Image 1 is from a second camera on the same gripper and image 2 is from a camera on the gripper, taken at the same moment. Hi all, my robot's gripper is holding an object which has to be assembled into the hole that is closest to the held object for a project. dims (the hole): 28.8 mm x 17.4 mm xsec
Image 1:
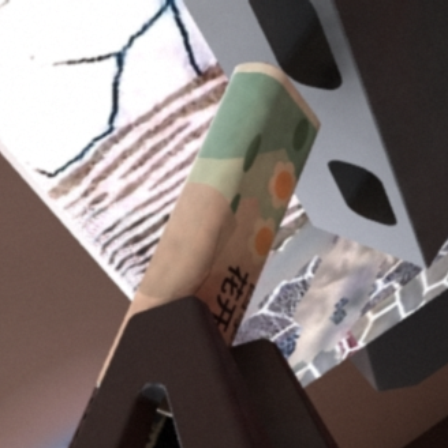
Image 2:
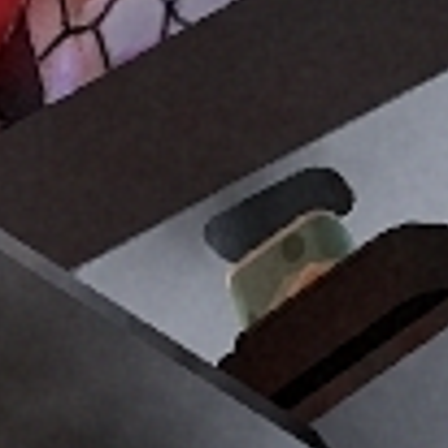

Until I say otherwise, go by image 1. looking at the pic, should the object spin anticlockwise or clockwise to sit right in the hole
clockwise
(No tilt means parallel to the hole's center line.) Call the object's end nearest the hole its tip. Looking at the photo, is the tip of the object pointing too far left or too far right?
It's pointing too far left.
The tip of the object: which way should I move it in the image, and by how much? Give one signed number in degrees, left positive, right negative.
-12°
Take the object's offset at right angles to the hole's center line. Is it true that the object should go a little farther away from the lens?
Yes
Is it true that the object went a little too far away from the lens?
No
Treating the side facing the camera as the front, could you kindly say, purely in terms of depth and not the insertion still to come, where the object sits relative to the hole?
In front of it
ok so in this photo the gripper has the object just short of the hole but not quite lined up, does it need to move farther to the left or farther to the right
farther to the left
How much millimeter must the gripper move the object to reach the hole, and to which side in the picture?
4 mm to the left
